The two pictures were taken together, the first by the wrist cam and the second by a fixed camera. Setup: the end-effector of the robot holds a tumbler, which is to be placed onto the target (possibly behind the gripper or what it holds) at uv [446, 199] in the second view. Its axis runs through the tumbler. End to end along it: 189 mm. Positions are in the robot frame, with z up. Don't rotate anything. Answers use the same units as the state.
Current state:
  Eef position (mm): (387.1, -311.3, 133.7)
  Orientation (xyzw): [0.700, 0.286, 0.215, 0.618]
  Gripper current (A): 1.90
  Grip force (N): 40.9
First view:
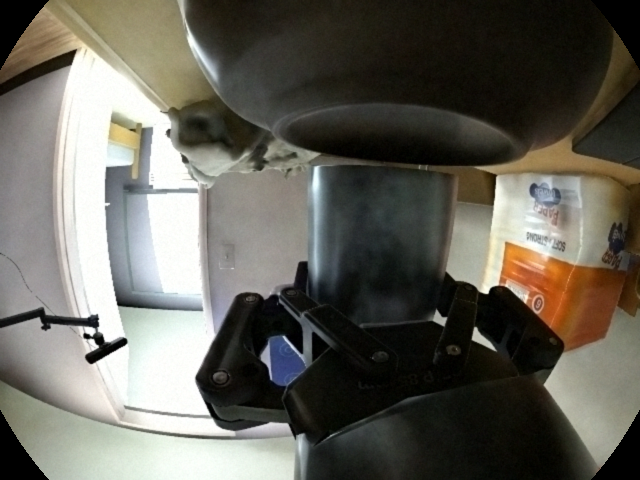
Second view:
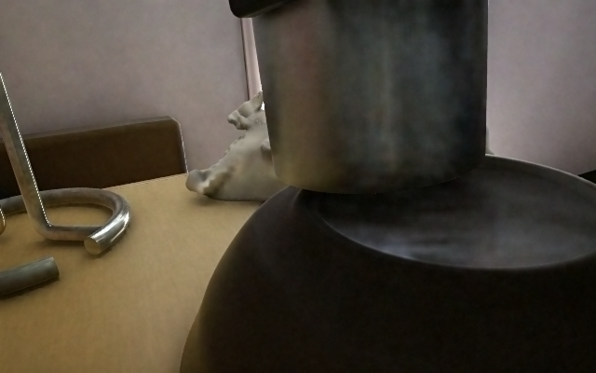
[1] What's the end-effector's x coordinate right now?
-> 387.1 mm
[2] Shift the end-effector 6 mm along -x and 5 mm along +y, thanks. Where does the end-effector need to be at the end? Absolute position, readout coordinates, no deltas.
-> (381.1, -306.3, 133.7)
